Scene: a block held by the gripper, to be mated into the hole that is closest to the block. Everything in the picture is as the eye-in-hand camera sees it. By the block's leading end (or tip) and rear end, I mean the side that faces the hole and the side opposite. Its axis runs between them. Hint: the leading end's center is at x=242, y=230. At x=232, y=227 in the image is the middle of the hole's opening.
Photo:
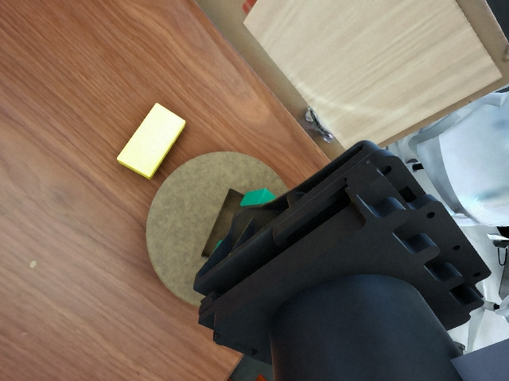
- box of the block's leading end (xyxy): [210, 191, 270, 272]
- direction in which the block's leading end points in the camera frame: [-0.52, 0.10, 0.85]
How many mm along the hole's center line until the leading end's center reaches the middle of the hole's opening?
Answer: Can't tell exactly at this size: about 1 to 23 mm. A closer look would settle it.
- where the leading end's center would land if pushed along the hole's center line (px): x=238, y=230
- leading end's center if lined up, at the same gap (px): x=236, y=228
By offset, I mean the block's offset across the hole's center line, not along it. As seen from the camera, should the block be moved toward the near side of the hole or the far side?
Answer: near
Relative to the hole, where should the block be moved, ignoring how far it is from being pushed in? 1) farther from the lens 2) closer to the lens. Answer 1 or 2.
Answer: 2
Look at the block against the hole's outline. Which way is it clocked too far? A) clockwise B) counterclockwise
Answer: A
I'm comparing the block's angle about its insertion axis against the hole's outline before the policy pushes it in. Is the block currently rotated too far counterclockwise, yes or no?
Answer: No.
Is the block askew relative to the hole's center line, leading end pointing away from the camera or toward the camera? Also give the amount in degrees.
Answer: toward, 8 deg
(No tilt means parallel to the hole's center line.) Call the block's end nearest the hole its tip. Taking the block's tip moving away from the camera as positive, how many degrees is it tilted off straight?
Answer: -8°
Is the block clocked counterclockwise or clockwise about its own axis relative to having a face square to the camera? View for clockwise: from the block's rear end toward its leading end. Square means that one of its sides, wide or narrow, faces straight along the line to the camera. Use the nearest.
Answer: clockwise
